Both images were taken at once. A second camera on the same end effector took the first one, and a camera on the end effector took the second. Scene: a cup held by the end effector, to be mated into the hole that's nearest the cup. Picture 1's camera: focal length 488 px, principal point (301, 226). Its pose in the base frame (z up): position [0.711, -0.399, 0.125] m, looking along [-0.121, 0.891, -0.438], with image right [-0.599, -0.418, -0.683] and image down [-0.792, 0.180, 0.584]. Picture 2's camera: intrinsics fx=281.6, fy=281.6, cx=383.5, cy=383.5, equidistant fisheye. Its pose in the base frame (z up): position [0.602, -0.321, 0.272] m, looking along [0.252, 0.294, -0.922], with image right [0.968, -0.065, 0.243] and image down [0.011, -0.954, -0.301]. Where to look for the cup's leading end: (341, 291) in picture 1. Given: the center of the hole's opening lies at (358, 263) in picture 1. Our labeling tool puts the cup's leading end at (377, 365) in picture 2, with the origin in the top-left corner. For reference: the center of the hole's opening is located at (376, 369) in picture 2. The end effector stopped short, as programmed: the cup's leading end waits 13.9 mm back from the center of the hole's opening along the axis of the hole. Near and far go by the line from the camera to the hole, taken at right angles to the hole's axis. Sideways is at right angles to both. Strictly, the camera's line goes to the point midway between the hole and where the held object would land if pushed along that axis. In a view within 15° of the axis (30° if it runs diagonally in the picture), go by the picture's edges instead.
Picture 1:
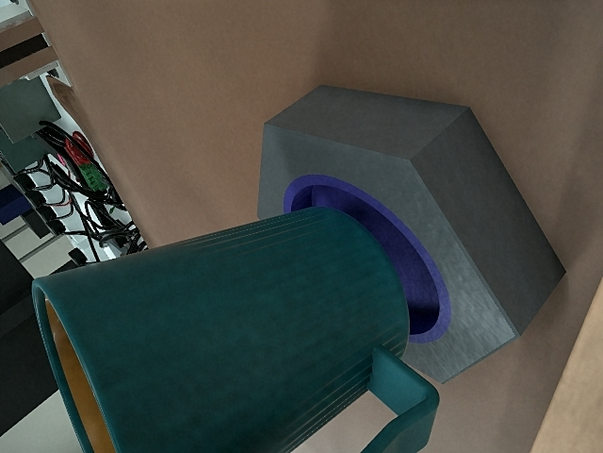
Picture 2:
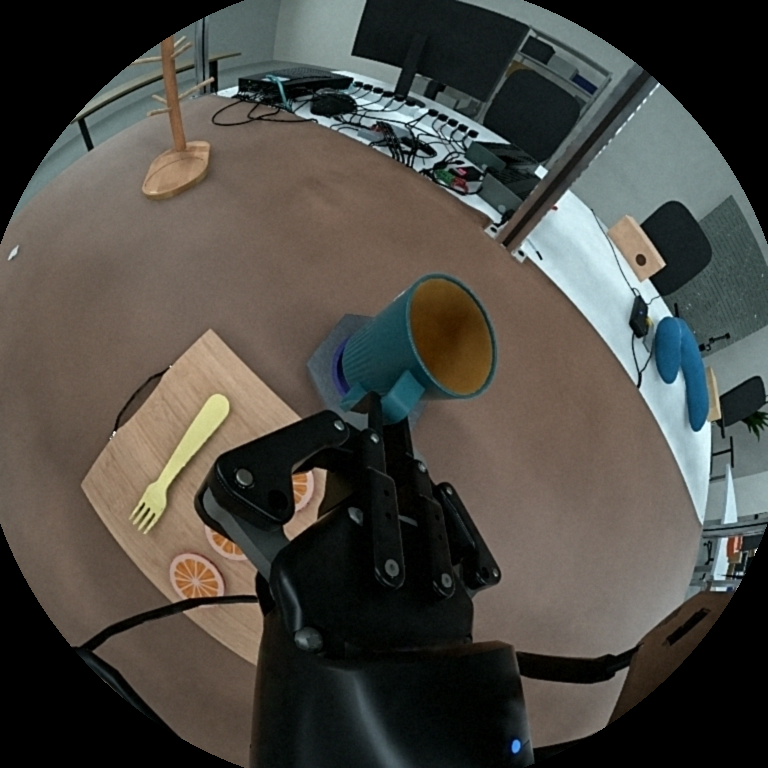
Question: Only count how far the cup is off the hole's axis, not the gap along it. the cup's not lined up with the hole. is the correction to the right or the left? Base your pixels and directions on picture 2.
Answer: to the right

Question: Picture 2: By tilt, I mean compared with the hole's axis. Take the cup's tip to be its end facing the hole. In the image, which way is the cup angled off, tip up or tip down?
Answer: Tip up

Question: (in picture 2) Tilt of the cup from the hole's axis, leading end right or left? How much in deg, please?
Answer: Left, 18°

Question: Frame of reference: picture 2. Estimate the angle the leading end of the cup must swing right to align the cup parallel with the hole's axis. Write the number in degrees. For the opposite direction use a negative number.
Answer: 18

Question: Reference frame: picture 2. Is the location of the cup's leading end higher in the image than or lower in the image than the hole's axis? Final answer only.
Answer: Lower
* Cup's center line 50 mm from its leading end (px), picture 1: (231, 345)
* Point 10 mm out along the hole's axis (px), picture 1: (341, 279)
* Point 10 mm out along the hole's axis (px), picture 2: (379, 366)
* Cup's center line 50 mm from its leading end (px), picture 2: (412, 351)
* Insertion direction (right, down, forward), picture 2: [-0.24, 0.30, 0.92]
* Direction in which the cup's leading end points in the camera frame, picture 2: [-0.53, 0.16, 0.83]
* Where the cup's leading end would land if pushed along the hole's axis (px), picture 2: (373, 371)
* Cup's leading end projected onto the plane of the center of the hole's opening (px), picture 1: (364, 268)

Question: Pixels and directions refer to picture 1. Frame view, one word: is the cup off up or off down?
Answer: down

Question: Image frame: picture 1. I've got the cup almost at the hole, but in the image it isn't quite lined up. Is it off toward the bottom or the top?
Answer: bottom

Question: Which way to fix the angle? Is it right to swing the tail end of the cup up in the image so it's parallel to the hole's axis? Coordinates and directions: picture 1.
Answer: No

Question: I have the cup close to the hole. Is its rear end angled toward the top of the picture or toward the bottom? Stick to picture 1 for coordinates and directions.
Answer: Top
